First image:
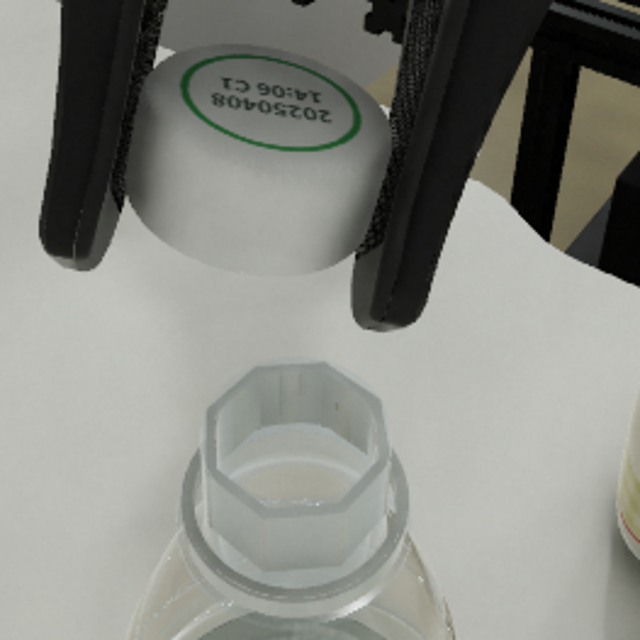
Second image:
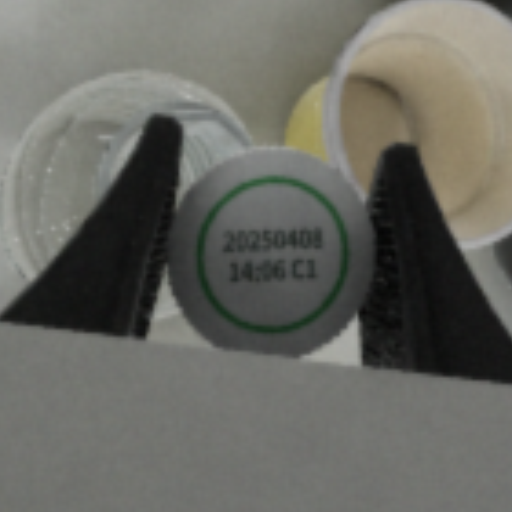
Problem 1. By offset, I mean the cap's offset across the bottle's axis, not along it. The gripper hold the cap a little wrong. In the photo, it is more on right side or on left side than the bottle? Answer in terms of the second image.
Right side
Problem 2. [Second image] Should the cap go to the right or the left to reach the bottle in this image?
The left
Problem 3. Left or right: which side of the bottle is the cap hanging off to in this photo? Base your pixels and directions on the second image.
right
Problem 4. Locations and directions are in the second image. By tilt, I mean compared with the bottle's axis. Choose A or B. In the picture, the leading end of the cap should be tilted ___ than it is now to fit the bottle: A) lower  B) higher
A
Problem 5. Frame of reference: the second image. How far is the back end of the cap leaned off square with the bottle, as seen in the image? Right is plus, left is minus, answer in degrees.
-12°
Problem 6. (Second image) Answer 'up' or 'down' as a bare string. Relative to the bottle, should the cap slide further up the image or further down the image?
up
